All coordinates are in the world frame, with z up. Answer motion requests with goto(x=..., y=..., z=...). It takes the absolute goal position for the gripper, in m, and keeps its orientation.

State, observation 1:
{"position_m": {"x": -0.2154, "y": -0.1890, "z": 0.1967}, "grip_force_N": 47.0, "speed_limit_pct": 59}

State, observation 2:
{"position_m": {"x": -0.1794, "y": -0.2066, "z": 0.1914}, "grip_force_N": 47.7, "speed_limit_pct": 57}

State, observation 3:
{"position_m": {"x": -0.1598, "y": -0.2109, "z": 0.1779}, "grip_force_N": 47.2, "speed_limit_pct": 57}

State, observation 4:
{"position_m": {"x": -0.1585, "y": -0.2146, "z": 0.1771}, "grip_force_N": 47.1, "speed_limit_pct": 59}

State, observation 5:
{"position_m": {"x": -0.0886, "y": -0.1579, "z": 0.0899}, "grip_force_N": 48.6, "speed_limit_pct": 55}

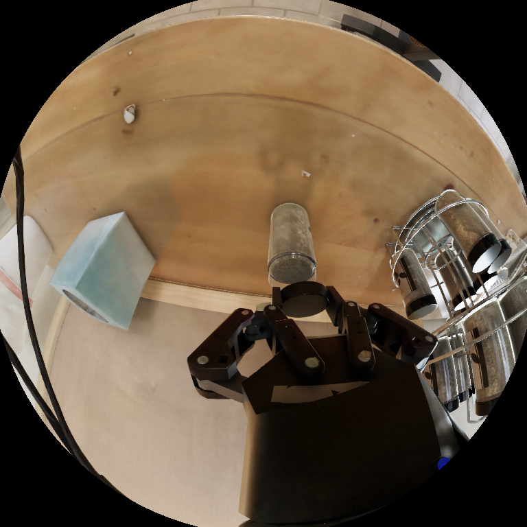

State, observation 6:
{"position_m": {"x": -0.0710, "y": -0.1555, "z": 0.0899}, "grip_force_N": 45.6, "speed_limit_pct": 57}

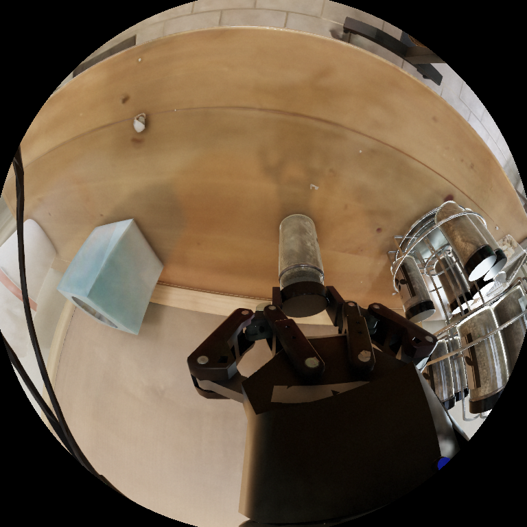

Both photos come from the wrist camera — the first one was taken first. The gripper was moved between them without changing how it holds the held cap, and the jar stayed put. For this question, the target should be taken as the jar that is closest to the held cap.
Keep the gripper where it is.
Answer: goto(x=-0.0710, y=-0.1555, z=0.0899)
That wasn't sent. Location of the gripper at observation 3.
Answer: {"x": -0.1598, "y": -0.2109, "z": 0.1779}
